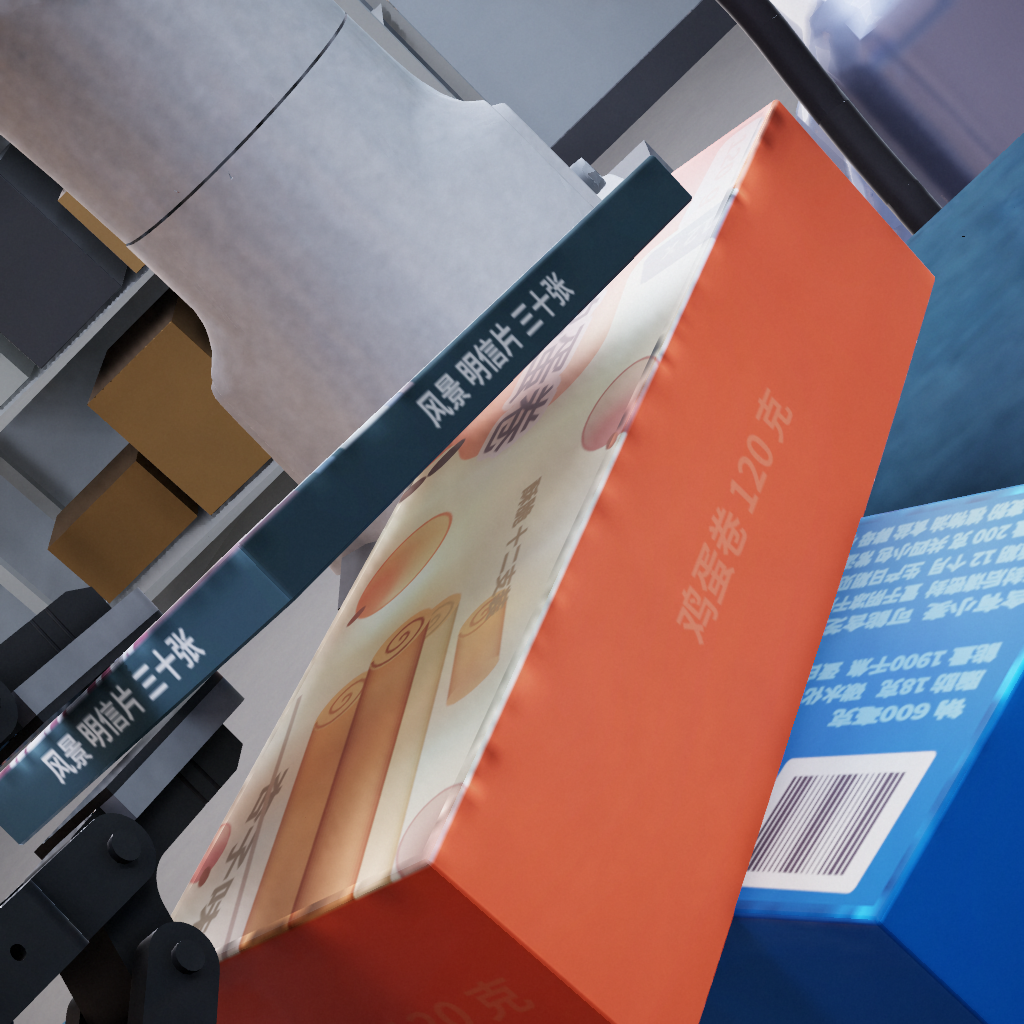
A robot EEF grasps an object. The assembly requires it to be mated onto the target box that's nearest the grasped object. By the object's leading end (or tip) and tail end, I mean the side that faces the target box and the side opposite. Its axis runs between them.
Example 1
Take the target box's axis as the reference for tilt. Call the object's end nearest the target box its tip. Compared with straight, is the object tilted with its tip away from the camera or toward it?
It's tilted with its tip toward the camera.

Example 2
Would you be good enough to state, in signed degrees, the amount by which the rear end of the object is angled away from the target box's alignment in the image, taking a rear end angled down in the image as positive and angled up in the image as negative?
-3°

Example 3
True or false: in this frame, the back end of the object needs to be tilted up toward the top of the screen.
False

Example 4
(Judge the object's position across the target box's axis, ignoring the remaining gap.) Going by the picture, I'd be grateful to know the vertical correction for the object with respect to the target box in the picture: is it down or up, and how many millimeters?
Up, 15.1 mm

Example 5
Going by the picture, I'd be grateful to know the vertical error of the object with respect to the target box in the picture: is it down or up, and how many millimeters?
Down, 15.1 mm

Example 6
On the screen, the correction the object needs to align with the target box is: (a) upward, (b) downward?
(a) upward

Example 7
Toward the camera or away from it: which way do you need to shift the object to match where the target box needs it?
Away

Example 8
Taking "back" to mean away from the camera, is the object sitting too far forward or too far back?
too far forward

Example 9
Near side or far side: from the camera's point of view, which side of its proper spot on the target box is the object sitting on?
Near side
